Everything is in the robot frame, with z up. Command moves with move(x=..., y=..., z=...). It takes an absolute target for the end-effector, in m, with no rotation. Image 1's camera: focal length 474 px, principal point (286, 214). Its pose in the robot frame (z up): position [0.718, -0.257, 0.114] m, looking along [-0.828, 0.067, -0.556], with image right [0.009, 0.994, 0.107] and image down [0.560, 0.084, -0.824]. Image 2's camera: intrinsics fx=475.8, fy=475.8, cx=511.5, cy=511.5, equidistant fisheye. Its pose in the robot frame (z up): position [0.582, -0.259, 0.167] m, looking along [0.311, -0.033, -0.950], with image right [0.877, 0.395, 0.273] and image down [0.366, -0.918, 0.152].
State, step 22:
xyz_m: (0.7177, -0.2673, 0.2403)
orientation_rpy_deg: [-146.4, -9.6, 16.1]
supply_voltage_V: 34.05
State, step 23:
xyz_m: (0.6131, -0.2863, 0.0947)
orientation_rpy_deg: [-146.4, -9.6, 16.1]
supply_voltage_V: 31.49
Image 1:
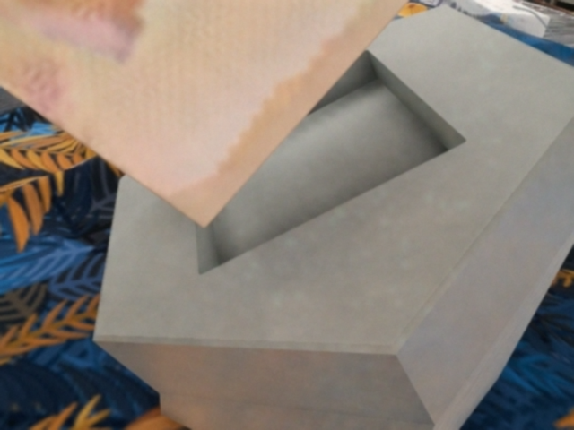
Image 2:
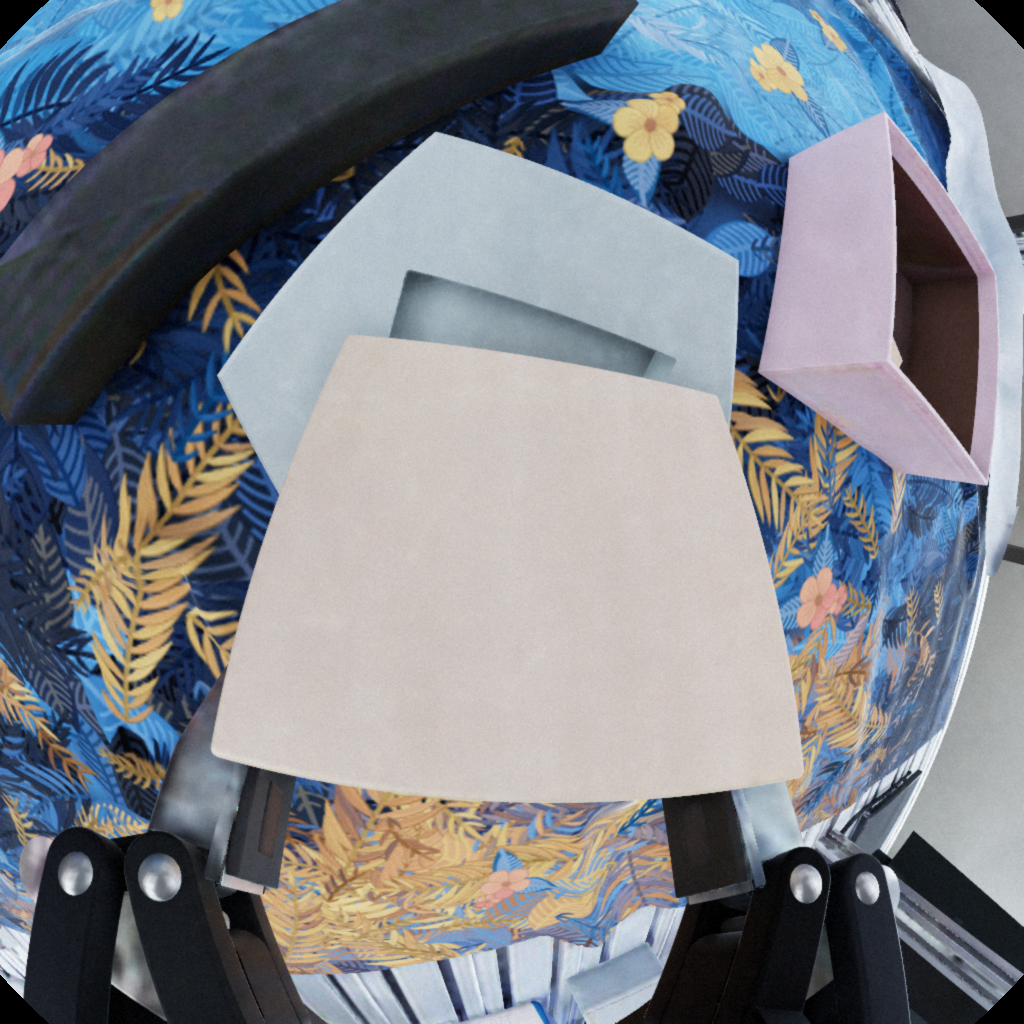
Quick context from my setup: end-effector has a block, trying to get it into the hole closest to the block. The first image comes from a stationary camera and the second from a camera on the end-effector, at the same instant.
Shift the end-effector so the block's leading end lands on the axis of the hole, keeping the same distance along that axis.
move(x=0.6143, y=-0.2867, z=0.0943)
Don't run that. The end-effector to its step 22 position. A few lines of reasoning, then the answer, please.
Now at (0.6131, -0.2863, 0.0947)
Move by (0.1046, 0.0190, 0.1456)
x: 0.6131 + 0.1046 = 0.7177
y: -0.2863 + 0.0190 = -0.2673
z: 0.0947 + 0.1456 = 0.2403
=> move(x=0.7177, y=-0.2673, z=0.2403)
